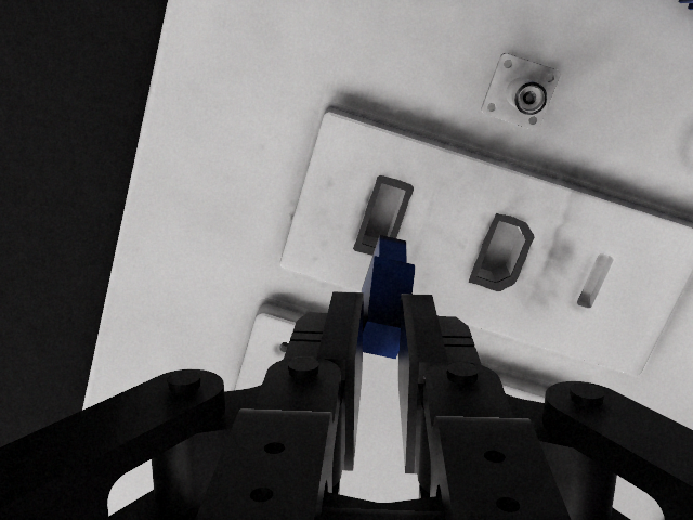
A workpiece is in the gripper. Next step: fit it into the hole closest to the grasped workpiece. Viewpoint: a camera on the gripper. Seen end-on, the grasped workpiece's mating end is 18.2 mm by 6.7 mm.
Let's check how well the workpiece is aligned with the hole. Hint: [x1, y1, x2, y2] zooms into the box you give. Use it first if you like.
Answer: [240, 80, 520, 360]
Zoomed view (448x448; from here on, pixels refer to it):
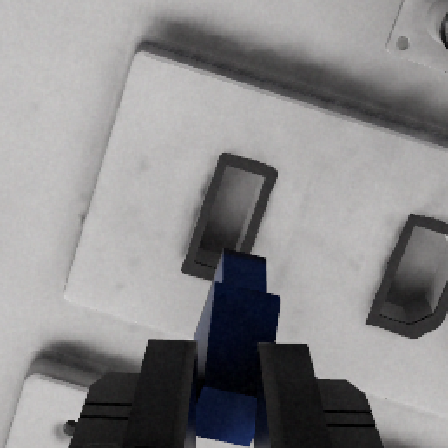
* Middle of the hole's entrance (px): [229, 220]
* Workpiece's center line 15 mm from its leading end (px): [227, 363]
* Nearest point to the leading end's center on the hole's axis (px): [230, 279]
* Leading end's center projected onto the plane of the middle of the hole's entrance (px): [228, 236]
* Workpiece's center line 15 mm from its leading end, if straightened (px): [229, 333]
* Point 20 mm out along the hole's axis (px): [229, 254]
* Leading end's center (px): [229, 298]
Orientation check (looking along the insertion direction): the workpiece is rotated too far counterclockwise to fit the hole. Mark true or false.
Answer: True
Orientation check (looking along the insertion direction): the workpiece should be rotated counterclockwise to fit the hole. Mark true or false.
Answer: False
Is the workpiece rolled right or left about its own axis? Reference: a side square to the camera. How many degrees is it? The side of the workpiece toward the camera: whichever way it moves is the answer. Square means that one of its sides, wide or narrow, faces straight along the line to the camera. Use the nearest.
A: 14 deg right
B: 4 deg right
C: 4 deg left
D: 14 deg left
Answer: A
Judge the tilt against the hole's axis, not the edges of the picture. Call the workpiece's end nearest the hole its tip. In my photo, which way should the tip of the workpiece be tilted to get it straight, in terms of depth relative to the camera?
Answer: Away from the camera
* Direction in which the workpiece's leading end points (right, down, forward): [0.05, -0.63, 0.78]
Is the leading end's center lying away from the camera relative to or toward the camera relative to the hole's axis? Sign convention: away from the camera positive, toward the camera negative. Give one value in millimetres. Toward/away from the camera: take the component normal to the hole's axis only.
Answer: 3.0
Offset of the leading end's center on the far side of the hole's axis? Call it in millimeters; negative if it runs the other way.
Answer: 3.0
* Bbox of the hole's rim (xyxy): [193, 164, 266, 274]
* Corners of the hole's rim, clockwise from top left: [226, 164], [266, 177], [232, 274], [193, 262]
